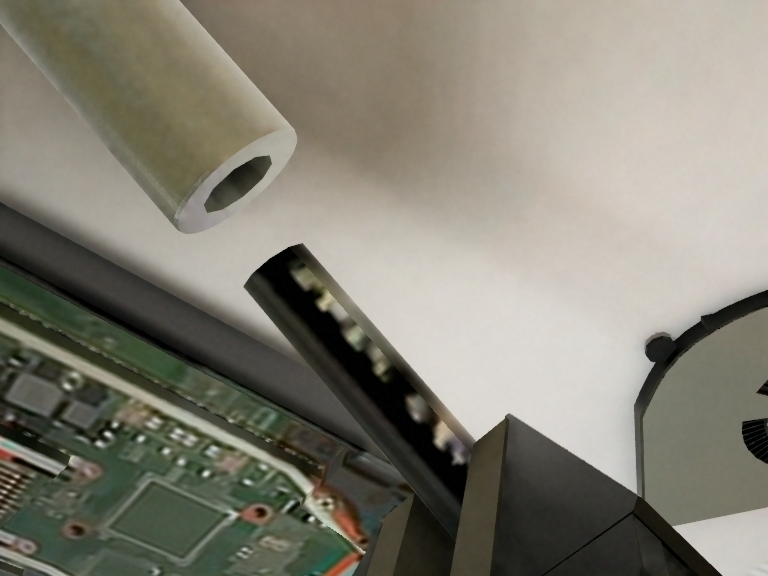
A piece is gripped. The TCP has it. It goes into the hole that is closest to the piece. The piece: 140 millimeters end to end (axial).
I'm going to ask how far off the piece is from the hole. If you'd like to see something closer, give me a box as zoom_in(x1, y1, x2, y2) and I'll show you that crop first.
zoom_in(50, 50, 460, 460)
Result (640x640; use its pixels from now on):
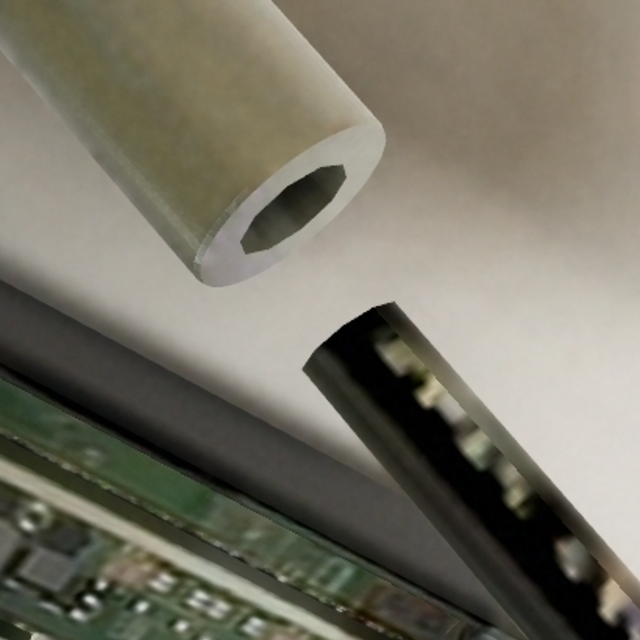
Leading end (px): (349, 335)
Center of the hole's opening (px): (295, 207)
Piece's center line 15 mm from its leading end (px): (462, 467)
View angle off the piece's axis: 79°
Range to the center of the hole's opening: 11.2 cm
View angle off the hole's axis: 72°
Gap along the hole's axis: 10.9 mm
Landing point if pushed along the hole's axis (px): (268, 242)
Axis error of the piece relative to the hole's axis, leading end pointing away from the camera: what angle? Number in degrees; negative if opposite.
-1
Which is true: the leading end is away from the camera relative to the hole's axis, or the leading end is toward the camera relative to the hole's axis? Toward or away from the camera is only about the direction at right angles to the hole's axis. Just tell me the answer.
Away
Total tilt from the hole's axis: 1°
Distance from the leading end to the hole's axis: 4.5 mm
